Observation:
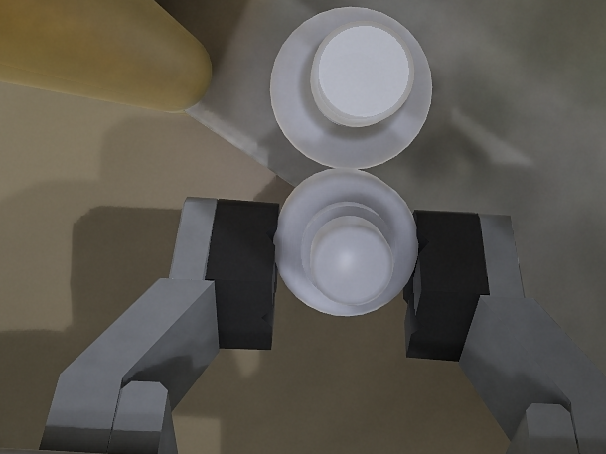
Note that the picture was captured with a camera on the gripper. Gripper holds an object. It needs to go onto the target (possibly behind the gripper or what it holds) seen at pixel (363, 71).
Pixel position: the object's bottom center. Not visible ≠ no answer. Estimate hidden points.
x=342, y=233
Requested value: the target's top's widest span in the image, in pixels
99 px
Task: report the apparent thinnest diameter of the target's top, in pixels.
96 px
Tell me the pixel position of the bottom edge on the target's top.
x=363, y=120
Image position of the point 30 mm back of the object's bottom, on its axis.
x=350, y=260
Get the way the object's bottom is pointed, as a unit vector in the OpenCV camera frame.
[0.01, -0.07, 1.00]
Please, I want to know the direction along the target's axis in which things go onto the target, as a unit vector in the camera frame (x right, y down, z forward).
[0.01, -0.06, 1.00]
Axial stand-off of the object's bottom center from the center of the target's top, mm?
Unclear from nearly end-on: roughly 0 to 13 mm. A look from the side would help.
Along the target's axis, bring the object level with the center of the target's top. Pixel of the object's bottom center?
x=342, y=231
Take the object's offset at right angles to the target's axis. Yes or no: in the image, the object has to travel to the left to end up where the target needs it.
No
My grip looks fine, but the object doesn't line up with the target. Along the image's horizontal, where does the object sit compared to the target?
To the left of it.
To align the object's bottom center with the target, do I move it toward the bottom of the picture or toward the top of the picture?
up
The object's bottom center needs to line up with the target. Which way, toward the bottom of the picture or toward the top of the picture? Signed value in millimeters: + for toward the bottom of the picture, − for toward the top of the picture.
-26.9
